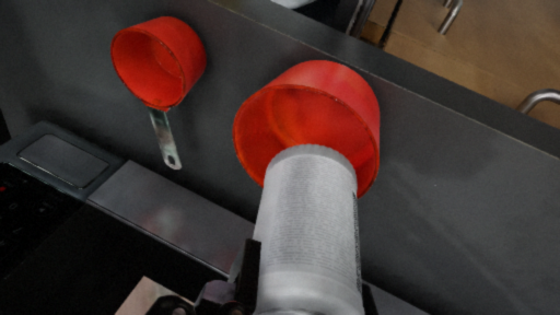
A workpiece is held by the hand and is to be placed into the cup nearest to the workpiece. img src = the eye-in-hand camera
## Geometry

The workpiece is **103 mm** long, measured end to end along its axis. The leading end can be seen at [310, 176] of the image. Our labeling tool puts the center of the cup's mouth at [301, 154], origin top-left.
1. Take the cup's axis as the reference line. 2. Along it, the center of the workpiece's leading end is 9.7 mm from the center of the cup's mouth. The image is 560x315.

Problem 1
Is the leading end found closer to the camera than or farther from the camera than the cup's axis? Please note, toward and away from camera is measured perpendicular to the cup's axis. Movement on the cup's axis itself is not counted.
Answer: Farther
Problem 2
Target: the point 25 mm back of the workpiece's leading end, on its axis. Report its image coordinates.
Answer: [308, 207]
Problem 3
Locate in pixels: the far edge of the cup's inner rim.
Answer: [280, 198]
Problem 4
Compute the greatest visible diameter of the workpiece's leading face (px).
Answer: 86
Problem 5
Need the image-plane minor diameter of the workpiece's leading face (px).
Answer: 63
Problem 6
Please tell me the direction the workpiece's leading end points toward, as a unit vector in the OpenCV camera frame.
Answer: [0.12, -0.64, 0.76]
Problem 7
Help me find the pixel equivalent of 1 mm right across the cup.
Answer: 1.7
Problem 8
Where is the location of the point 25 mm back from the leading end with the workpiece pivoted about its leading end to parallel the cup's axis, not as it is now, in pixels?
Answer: [297, 205]
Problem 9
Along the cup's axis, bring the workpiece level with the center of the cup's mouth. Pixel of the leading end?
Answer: [315, 165]
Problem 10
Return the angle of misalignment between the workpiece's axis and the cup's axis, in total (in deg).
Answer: 14
